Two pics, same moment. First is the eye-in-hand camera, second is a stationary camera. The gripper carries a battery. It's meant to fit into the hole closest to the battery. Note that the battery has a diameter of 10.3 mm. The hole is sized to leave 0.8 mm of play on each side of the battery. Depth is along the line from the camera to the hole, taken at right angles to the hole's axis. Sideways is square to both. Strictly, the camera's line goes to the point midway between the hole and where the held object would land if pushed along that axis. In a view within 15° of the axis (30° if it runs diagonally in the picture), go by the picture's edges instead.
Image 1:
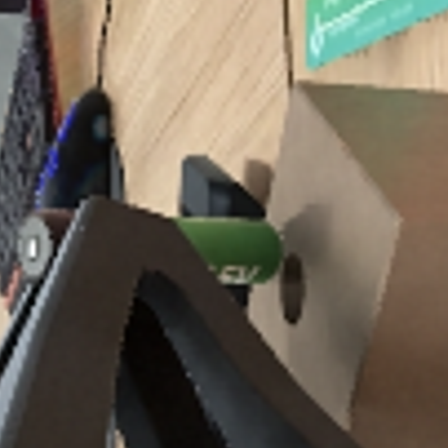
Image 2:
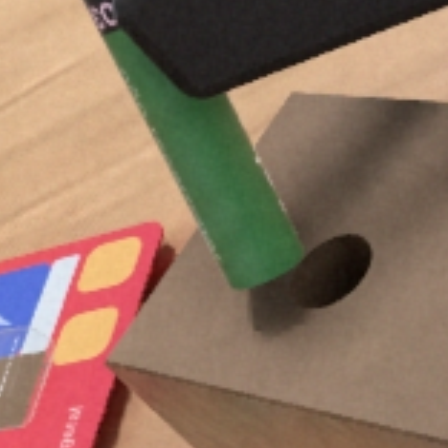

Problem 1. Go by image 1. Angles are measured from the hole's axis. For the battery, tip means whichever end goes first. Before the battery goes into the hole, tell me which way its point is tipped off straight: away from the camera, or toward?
Away

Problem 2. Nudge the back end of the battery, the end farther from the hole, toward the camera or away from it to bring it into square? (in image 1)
Away from it

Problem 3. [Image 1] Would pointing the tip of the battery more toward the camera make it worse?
No

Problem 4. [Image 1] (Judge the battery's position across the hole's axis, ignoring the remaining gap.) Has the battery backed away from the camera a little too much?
Yes

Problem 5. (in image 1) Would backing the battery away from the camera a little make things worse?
Yes

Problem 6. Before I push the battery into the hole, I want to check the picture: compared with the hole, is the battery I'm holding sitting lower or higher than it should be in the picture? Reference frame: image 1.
higher
